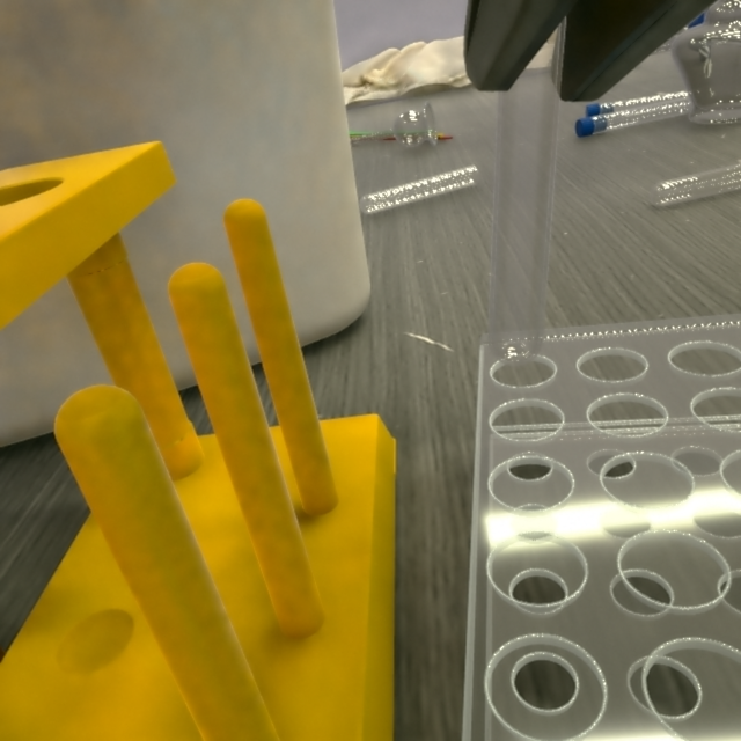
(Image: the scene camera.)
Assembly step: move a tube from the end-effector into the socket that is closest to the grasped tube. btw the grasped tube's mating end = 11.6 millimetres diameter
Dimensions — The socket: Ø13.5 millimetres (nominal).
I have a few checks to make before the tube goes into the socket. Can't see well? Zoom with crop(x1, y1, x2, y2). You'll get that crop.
crop(350, 170, 630, 450)
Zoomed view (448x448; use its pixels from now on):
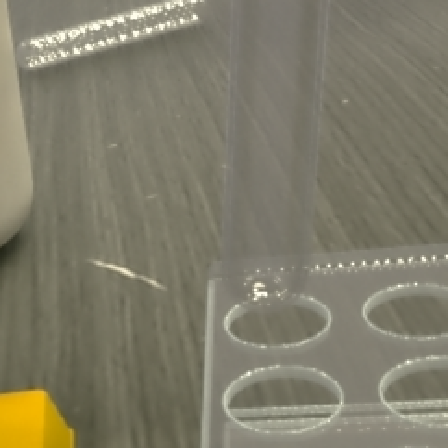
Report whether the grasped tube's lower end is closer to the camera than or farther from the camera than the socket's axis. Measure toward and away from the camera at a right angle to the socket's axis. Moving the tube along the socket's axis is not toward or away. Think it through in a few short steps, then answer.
Lower end at (262, 311), socket at (276, 318)
Gap along the axis ≈ 2.8 mm
Pushed straight in, it lands at (264, 329)
Its miss has a component of 9.4 px closer to the camera
Scale that way ≈ 3.73 px/mm
Offset = 9.4 / 3.73 = 2.5 mm
So: Closer
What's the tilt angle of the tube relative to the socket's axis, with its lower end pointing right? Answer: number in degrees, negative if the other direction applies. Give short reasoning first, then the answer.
Lower end at (262, 311)
30 mm back along its center line: (275, 85)
If it were straight, that would be at (245, 99)
The difference has a component of 30.7 px right
At about 8.27 px/mm, that's 30.7 / 8.27 = 3.7 mm
Its tail end leans asin(3.7 / 30) = 7° that way, so its lower end points left
So: -7
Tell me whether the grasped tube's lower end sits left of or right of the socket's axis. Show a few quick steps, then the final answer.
Lower end at (262, 311), socket at (276, 318)
Gap along the axis ≈ 2.8 mm
Pushed straight in, it lands at (264, 329)
Its miss has a component of 13.6 px left
Scale that way ≈ 7.43 px/mm
Offset = 13.6 / 7.43 = 1.8 mm
So: Left
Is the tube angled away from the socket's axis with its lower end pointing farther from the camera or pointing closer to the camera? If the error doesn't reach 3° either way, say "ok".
Closer
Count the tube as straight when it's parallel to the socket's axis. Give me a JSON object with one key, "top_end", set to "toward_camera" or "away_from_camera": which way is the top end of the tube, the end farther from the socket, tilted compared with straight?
{"top_end": "away_from_camera"}
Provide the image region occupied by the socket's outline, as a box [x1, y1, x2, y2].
[227, 294, 327, 344]
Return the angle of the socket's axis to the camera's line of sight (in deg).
59
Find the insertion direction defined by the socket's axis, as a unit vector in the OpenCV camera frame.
[0.18, 0.86, 0.48]
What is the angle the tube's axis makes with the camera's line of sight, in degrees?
74
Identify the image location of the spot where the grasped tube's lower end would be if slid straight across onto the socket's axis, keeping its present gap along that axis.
(275, 301)
